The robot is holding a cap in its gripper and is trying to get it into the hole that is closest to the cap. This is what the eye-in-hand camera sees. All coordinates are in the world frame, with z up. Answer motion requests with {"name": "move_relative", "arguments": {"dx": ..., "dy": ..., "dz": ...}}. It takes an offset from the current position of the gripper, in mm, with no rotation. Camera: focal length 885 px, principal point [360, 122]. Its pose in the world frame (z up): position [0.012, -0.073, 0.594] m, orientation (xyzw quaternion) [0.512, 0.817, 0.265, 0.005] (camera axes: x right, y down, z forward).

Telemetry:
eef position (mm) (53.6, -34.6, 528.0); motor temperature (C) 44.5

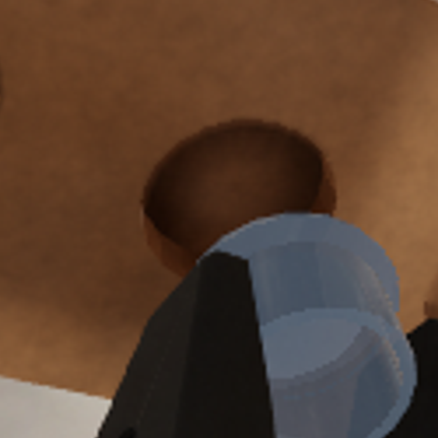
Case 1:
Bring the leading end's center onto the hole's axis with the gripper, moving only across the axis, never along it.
{"name": "move_relative", "arguments": {"dx": 3.7, "dy": 0.6, "dz": 0.0}}
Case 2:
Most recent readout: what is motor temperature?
44.5 C
